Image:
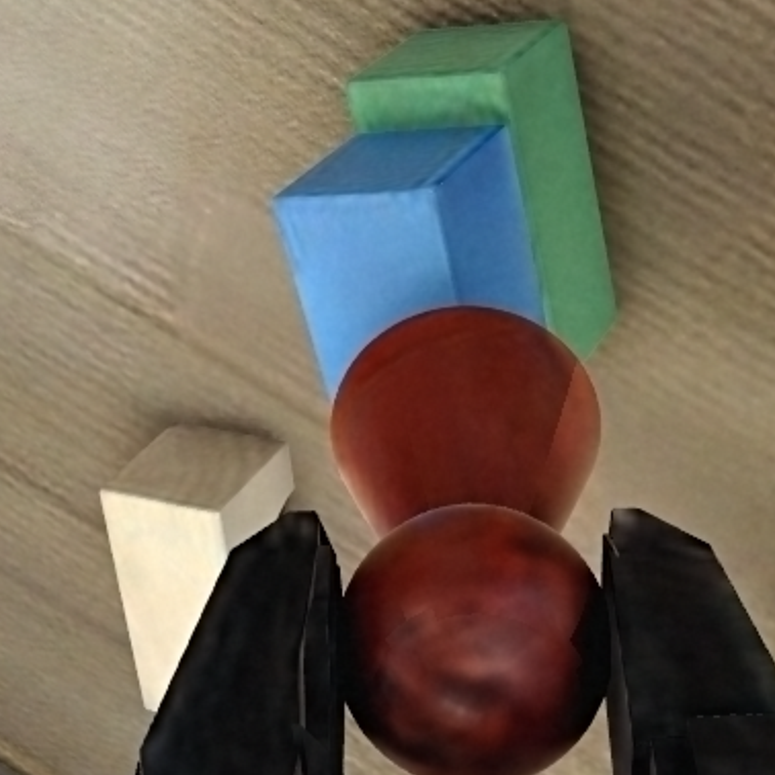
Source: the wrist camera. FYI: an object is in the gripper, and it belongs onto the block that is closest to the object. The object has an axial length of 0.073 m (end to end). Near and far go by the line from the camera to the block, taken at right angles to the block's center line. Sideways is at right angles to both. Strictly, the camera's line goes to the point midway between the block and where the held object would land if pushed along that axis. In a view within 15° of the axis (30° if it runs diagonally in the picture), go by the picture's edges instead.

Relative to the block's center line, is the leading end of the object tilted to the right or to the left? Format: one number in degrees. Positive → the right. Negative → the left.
-16
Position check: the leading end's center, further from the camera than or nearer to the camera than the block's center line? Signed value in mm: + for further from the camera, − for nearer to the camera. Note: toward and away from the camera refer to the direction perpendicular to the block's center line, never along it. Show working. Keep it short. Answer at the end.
Leading end at x=465, y=427, block at x=392, y=368
Gap along the axis ≈ 12.5 mm
Pushed straight on, it lands at x=498, y=387
Its miss has a component of 56.1 px nearer to the camera
Scale that way ≈ 5.12 px/mm
Offset = 56.1 / 5.12 = 11.0 mm
Answer: -11.0
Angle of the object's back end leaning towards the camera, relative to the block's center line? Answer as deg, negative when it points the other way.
20
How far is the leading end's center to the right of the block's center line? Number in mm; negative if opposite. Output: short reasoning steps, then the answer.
Leading end at x=465, y=427, block at x=392, y=368
Gap along the axis ≈ 12.5 mm
Pushed straight on, it lands at x=498, y=387
Its miss has a component of 92.1 px to the right
Scale that way ≈ 6.51 px/mm
Offset = 92.1 / 6.51 = 14.1 mm
Answer: 14.1
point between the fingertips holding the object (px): x=471, y=583
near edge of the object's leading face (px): x=542, y=323
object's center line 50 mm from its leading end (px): x=472, y=614
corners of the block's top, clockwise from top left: x=267, y=197, x=432, y=187, x=511, y=531, x=358, y=523
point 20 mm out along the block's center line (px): x=332, y=431
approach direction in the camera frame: [0.40, -0.47, 0.78]
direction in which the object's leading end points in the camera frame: [-0.01, -0.42, 0.91]
